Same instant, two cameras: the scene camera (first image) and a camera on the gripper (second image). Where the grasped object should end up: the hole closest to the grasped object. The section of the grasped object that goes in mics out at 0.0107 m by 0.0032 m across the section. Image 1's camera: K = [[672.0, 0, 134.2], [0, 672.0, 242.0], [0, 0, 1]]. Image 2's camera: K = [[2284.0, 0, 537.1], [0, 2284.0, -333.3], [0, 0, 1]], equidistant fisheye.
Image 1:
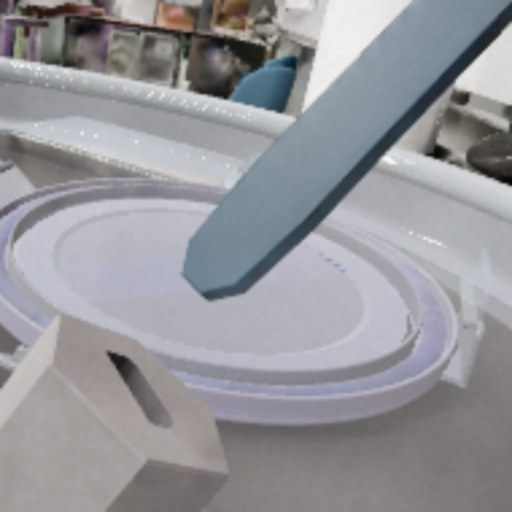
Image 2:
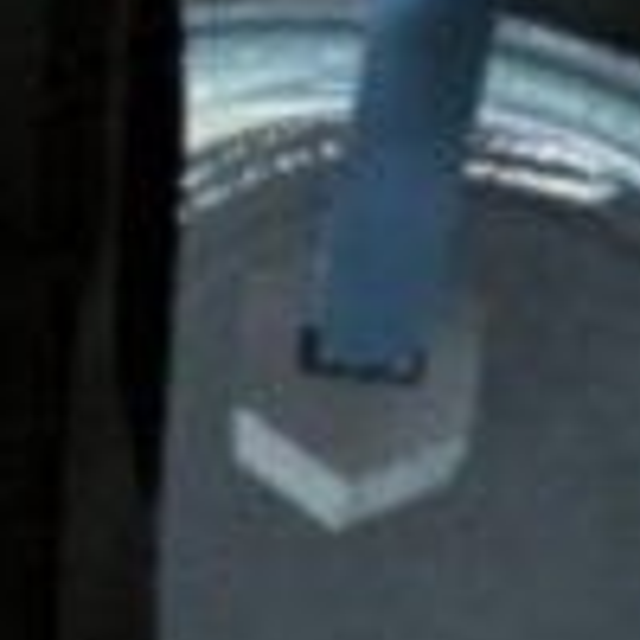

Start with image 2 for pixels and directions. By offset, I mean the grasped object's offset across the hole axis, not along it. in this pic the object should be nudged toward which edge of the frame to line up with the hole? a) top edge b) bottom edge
a

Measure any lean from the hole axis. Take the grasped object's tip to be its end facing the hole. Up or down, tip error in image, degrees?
Down 9.5°

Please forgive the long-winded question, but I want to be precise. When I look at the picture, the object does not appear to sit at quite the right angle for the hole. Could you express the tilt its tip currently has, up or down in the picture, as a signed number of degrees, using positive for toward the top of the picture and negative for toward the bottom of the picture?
-9.5°
